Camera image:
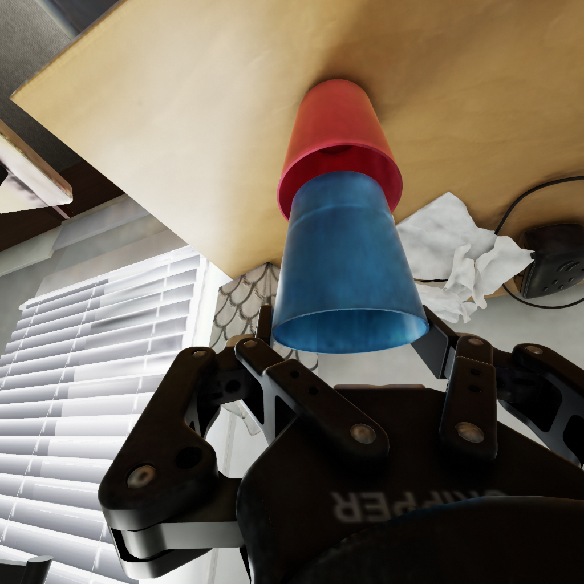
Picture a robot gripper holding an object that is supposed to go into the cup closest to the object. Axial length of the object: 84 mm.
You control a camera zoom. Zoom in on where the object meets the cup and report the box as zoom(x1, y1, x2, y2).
zoom(200, 90, 500, 390)
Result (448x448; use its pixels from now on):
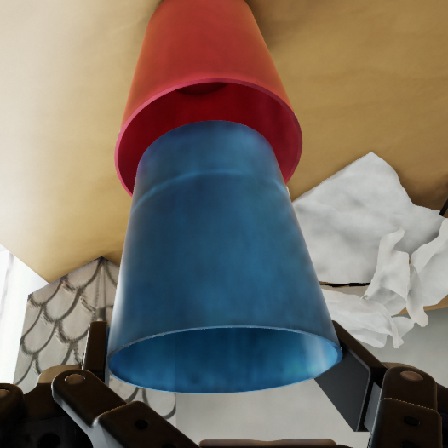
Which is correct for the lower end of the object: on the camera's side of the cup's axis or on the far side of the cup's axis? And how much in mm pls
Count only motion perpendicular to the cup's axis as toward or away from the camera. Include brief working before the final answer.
Leading end at (204, 173), cup at (205, 162)
Gap along the axis ≈ 4.8 mm
Pushed straight in, it lands at (204, 164)
Its miss has a component of 1.8 px away from the camera
Scale that way ≈ 1.78 px/mm
Offset = 1.8 / 1.78 = 1.0 mm
Answer: 1.0 mm to the far side
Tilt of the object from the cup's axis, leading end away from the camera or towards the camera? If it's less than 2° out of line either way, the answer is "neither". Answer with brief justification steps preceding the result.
If it were straight, the object would be seen about 45° from end-on
It's seen about 49° from end-on
Its back end leans 49 - 45 = 4° away from the camera, so its leading end points towards the camera
Answer: Towards
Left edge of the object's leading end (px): (137, 180)
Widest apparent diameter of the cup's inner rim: 181 px
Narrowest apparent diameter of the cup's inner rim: 136 px
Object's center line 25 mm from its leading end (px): (208, 223)
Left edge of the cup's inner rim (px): (119, 171)
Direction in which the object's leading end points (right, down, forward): [0.01, -0.91, 0.42]
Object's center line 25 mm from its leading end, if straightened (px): (207, 220)
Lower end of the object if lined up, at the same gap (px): (206, 171)
